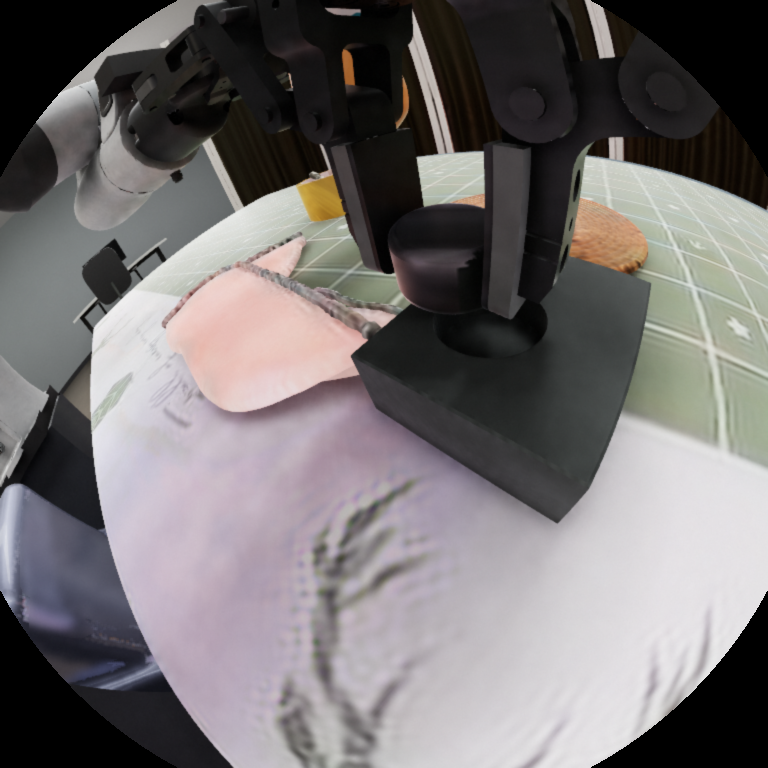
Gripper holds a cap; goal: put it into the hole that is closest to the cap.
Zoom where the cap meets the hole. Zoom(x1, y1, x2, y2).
zoom(280, 130, 580, 430)
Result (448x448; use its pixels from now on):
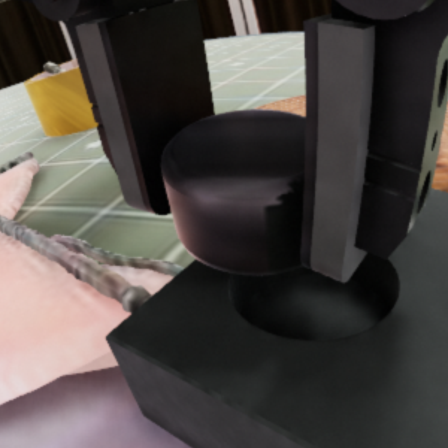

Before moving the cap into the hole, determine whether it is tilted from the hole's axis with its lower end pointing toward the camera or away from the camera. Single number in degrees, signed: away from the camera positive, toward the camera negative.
8

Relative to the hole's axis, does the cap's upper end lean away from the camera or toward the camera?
toward
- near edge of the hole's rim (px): (322,340)

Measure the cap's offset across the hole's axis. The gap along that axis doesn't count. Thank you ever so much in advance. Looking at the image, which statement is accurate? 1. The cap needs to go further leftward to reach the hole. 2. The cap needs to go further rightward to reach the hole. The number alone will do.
2

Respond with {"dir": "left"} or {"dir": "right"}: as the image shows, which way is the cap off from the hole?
{"dir": "left"}
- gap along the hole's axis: 7.3 mm
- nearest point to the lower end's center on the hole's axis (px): (311,244)
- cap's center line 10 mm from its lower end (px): (254,179)
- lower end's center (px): (257,224)

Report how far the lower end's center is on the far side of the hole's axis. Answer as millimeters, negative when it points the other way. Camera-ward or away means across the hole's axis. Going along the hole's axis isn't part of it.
8.2

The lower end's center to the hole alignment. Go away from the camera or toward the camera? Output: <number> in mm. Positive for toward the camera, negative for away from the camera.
8.2
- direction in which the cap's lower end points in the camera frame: [0.21, 0.54, 0.82]
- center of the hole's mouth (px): (313,278)
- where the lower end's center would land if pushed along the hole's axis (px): (262,256)
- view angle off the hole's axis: 53°

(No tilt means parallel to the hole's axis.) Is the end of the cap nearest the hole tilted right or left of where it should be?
left

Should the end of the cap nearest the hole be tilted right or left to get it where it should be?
right
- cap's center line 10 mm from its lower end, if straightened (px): (249,176)
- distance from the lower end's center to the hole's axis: 12.2 mm
